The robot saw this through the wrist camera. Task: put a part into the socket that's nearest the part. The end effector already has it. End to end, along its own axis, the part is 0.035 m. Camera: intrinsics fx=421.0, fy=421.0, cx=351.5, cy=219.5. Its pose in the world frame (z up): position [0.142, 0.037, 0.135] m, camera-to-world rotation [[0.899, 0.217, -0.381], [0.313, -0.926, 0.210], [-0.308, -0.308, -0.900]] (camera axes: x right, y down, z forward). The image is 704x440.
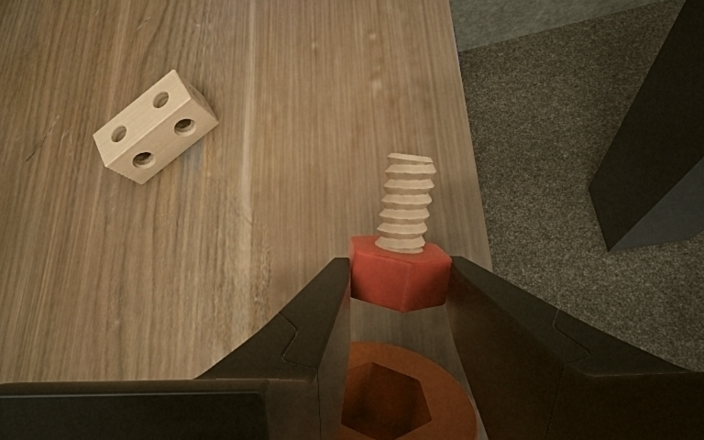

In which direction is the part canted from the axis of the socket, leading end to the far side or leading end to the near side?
near side

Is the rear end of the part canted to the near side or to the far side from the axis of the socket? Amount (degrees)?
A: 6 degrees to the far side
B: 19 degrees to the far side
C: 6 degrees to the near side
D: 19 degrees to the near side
A

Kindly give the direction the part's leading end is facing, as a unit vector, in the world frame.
[0.03, -0.90, -0.43]

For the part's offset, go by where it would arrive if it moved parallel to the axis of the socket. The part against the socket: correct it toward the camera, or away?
away

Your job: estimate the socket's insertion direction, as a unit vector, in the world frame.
[0.00, -0.85, -0.53]

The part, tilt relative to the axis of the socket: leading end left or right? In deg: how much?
0 degrees

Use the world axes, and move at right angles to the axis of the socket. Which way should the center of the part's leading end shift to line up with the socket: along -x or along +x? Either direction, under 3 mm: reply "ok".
ok

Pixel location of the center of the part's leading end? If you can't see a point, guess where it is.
(392, 291)

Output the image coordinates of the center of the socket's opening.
(377, 397)

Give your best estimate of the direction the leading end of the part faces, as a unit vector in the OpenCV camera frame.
[-0.12, 0.97, 0.19]

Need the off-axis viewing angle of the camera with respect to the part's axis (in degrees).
70 degrees

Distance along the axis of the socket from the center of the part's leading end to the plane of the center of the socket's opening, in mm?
35 mm

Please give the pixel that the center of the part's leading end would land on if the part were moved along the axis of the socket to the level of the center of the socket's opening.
(376, 401)
